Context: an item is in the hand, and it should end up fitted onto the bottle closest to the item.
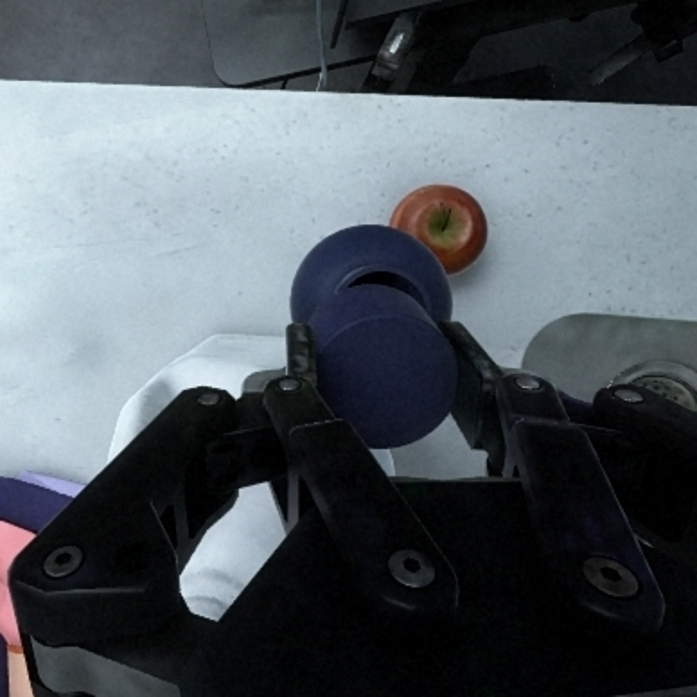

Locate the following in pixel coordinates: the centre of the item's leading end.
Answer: (367, 345)

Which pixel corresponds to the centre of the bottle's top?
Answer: (381, 315)

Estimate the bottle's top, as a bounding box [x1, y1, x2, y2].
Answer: [331, 266, 431, 364]

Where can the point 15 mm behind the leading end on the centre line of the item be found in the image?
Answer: (375, 365)

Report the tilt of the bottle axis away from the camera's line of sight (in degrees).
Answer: 9°

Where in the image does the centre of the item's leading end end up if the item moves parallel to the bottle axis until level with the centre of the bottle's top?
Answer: (361, 334)

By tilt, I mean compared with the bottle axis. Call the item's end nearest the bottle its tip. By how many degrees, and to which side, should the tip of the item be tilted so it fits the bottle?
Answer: 5° to the right

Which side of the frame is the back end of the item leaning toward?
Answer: Right

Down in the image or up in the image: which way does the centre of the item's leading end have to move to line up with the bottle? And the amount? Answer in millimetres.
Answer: up, 7.3 mm

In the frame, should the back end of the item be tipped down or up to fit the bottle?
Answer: up

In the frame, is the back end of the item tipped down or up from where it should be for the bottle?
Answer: down
